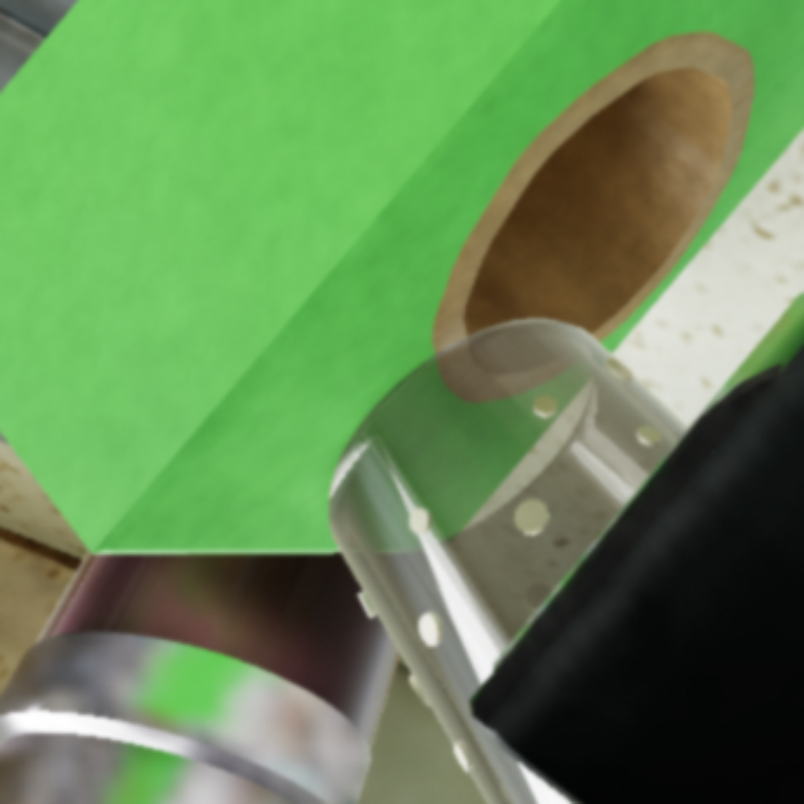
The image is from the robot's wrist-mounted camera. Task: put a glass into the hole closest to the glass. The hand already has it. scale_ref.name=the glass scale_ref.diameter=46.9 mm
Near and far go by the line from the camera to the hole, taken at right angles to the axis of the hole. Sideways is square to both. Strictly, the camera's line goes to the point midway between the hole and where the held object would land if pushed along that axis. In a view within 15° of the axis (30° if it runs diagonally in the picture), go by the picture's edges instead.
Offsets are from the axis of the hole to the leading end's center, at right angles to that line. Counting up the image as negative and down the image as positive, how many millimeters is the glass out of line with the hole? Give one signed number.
+33.2 mm

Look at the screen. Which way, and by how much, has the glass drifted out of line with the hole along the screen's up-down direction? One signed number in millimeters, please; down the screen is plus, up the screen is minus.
+33.2 mm

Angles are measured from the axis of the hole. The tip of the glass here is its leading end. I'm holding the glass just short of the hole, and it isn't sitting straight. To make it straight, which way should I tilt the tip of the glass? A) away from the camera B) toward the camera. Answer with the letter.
B
